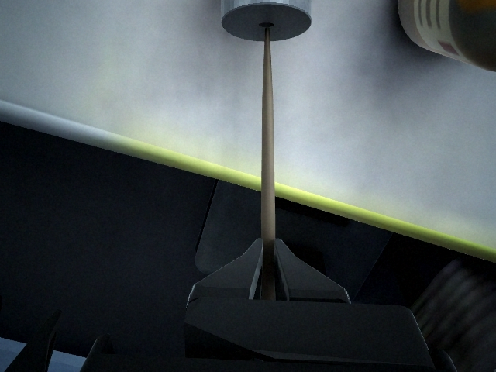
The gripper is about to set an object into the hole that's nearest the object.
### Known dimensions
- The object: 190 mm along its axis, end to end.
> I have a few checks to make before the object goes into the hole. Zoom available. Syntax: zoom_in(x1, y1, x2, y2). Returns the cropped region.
zoom_in(220, 0, 320, 100)
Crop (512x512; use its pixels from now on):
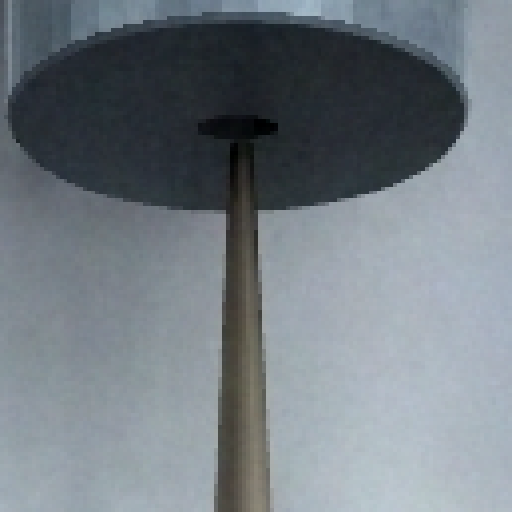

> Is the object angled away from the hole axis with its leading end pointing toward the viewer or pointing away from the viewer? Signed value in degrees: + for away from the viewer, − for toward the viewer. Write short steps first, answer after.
If it were straight, the object would be seen about 68° from end-on
It's seen about 73° from end-on
Its back end leans 73 - 68 = 5° away from the viewer, so its leading end points toward the viewer
So: -5

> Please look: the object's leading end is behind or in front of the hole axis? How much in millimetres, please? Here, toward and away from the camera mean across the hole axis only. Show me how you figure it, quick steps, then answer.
Leading end at (241, 146), hole at (236, 127)
Gap along the axis ≈ 0.6 mm
Pushed straight in, it lands at (241, 140)
Its miss has a component of 12.4 px away from the viewer
Scale that way ≈ 4.28 px/mm
Offset = 12.4 / 4.28 = 2.9 mm
So: Behind, 2.9 mm

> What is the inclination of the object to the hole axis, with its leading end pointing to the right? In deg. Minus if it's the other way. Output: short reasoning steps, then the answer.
Leading end at (241, 146)
30 mm back along its center line: (243, 459)
If it were straight, that would be at (238, 453)
The difference has a component of 4.9 px to the right
At about 10.2 px/mm, that's 4.9 / 10.2 = 0.5 mm
Its back end leans asin(0.5 / 30) = 1° that way, so its leading end points to the left
So: -1

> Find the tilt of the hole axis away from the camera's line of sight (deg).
67 degrees

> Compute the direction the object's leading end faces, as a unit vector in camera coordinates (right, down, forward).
[-0.01, -1.00, -0.09]

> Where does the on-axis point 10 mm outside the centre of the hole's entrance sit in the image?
(235, 231)
